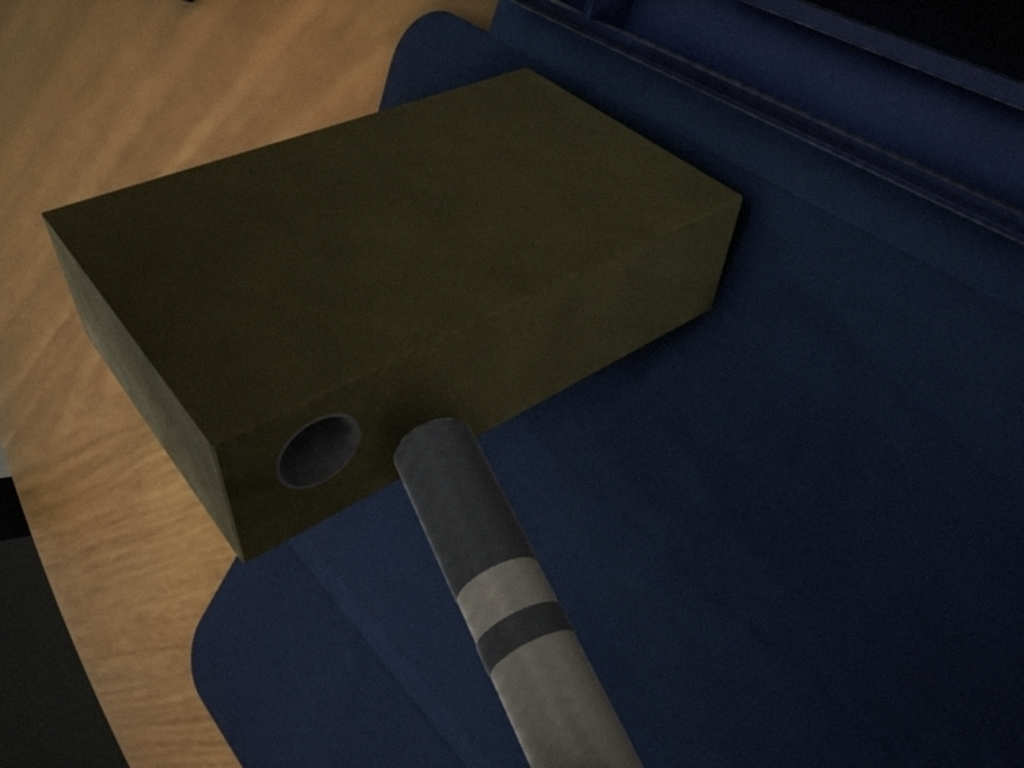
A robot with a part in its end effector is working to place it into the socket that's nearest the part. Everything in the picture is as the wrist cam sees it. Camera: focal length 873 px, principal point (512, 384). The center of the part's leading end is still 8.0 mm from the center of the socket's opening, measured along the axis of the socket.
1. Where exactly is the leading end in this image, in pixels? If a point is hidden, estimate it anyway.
(430, 441)
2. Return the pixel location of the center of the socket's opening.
(319, 451)
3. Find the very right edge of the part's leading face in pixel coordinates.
(467, 421)
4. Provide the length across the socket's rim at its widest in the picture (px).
89
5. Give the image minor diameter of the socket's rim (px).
53
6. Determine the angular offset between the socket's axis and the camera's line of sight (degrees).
53
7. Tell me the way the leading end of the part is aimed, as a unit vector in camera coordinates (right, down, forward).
[-0.42, -0.74, 0.53]
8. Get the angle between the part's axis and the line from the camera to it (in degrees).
59
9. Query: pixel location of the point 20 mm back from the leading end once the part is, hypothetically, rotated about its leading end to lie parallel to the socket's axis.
(548, 565)
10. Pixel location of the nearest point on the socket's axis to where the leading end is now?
(357, 497)
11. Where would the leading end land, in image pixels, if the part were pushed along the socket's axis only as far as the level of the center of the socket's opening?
(390, 398)
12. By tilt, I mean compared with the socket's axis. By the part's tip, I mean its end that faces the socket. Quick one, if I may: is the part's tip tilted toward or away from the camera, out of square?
Toward
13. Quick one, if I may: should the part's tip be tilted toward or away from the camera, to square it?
Away
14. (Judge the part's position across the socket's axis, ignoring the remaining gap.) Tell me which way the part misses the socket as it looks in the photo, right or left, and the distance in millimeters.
Right, 9.8 millimeters
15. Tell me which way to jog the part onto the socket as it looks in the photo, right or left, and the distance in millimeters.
Left, 9.8 millimeters
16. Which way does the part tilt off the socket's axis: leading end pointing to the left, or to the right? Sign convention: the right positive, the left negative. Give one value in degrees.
15
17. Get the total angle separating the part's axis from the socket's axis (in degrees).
15
